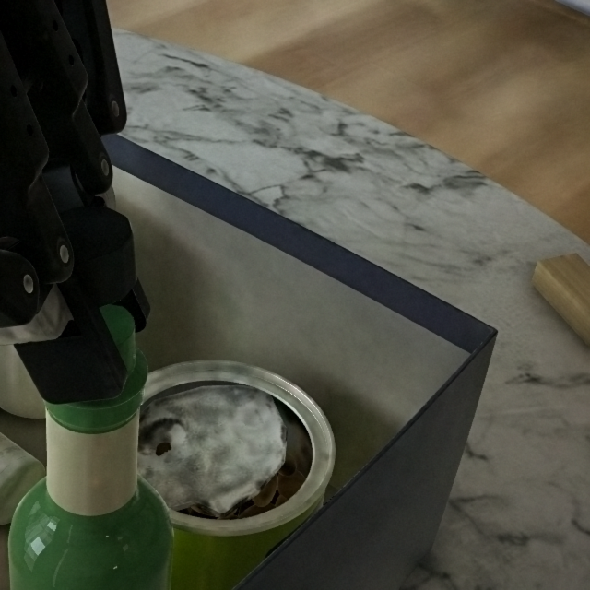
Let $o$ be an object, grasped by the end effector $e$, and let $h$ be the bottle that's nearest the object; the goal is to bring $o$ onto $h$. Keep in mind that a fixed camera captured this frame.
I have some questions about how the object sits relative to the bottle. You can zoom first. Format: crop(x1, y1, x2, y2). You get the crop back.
crop(0, 150, 230, 380)
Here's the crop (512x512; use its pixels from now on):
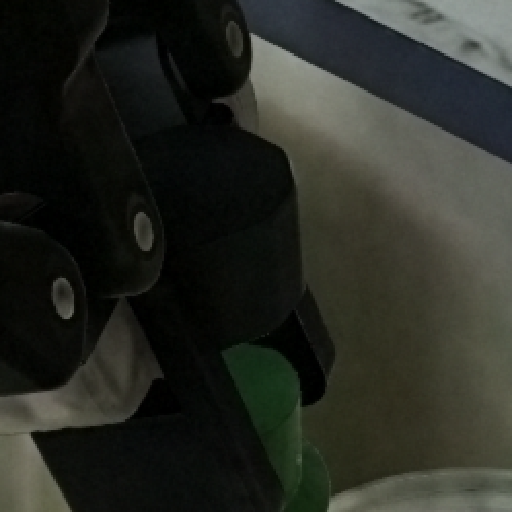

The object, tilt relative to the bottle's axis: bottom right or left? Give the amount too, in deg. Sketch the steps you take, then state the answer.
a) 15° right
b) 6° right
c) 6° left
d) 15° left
Bottom at [200, 292]
10 mm back along its center line: [191, 217]
If it were straight, that would be at [201, 218]
The difference has a component of 9.9 px left
At about 9.59 px/mm, that's 9.9 / 9.59 = 1.0 mm
Its top leans asin(1.0 / 10) = 6° that way, so its bottom points right
So: b

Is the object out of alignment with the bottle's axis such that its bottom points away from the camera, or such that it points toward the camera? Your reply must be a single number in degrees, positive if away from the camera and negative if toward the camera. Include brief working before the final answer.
Bottom at [200, 292]
10 mm back along its center line: [191, 217]
If it were straight, that would be at [201, 218]
The difference has a component of 1.2 px away from the camera
At about 5.73 px/mm, that's 1.2 / 5.73 = 0.2 mm
Its top leans asin(0.2 / 10) = 1° that way, so its bottom points toward the camera
So: -1

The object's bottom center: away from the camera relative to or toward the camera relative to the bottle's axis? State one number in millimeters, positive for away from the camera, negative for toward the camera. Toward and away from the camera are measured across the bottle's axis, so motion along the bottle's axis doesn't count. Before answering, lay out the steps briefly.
Bottom at [200, 292], bottle at [210, 386]
Gap along the axis ≈ 14.6 mm
Pushed straight on, it lands at [199, 394]
Its miss has a component of 8.0 px toward the camera
Scale that way ≈ 5.86 px/mm
Offset = 8.0 / 5.86 = 1.4 mm
So: -1.4
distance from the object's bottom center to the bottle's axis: 1.8 mm
